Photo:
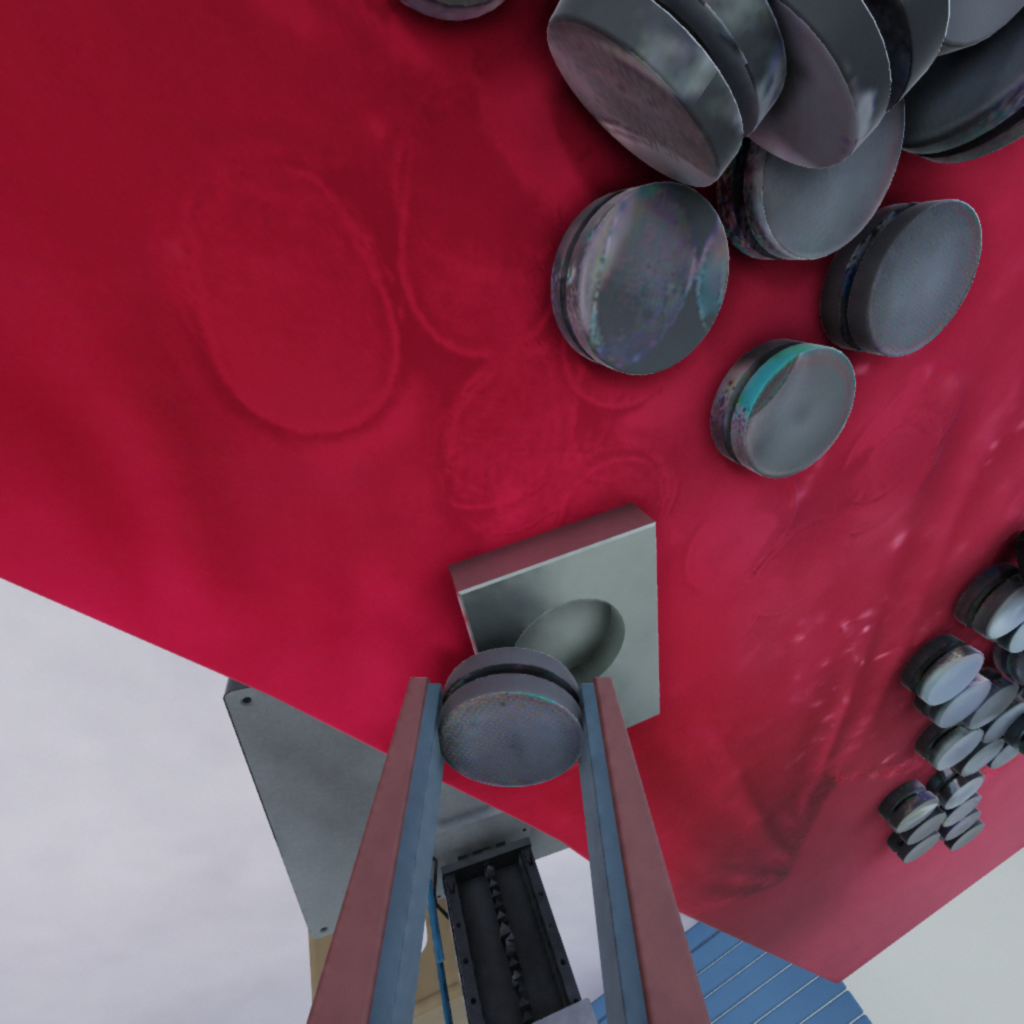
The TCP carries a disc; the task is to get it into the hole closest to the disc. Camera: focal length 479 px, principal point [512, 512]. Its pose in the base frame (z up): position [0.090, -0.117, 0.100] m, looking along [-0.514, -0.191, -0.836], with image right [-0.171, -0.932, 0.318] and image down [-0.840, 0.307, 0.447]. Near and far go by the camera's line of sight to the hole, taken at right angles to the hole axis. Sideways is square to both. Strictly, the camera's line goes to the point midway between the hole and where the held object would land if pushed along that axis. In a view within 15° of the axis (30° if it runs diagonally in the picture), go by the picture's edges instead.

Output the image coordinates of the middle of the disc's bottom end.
[511, 696]

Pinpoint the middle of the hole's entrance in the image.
[569, 649]

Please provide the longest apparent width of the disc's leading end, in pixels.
135

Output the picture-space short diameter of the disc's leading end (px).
93

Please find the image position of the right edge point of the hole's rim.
[623, 620]

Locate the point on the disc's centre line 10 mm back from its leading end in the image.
[510, 732]

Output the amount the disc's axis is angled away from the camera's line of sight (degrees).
50

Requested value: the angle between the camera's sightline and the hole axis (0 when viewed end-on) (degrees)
50

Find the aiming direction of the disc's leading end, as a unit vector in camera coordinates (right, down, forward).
[0.01, -0.48, 0.88]

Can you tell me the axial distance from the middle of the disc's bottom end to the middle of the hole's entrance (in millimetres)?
9.5

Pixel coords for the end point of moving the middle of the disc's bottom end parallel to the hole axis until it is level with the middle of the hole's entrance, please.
[499, 668]

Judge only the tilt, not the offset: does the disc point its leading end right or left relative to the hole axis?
right

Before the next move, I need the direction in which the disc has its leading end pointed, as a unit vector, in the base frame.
[-0.05, -0.32, -0.95]

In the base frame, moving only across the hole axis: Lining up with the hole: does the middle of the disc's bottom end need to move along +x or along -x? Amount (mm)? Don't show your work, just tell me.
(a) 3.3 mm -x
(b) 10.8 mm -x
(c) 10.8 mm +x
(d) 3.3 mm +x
a
